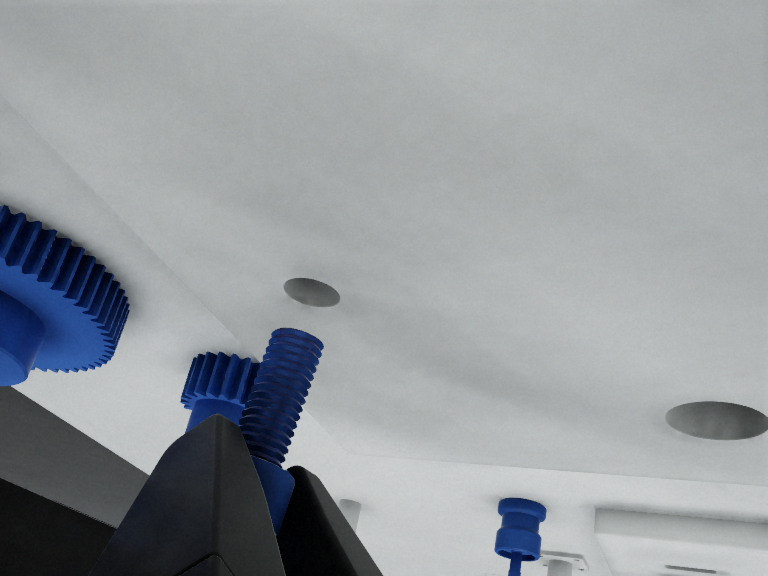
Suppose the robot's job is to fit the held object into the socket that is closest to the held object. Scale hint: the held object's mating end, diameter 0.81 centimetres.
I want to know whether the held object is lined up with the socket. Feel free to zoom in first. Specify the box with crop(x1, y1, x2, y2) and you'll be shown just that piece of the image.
crop(160, 150, 490, 480)
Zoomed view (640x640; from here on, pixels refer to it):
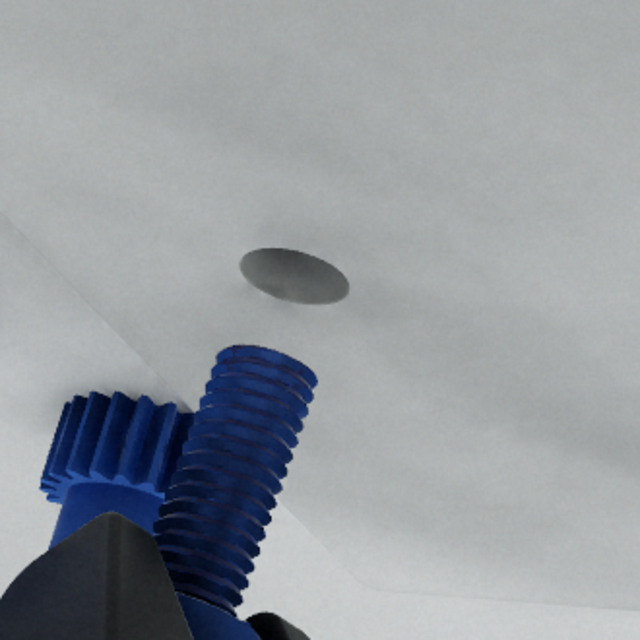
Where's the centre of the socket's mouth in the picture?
[294, 278]
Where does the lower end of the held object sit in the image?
[268, 368]
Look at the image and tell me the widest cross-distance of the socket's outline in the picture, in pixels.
111
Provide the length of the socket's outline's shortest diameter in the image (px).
50
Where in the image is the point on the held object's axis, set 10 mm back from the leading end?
[225, 485]
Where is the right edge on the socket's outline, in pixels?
[347, 292]
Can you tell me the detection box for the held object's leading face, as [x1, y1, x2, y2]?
[218, 341, 318, 393]
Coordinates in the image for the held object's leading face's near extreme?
[273, 348]
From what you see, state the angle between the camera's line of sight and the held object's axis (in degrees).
68.0
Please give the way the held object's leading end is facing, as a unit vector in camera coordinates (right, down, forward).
[0.27, -0.85, 0.45]
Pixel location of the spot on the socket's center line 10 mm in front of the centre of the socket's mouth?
[264, 388]
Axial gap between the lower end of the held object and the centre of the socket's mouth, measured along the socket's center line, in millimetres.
9.6 mm
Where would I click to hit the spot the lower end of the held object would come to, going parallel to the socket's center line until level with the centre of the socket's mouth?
[296, 262]
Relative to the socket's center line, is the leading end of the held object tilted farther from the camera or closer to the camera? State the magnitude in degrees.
1.5 degrees closer
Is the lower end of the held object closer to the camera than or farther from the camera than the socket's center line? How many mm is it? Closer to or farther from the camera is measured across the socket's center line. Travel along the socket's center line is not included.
2.9 mm closer
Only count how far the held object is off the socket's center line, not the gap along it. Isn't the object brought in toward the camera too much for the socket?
Yes
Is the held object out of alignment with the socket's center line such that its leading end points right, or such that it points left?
Right
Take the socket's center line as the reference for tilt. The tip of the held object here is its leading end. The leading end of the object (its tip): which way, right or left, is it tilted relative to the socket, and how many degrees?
Right, 4.5°
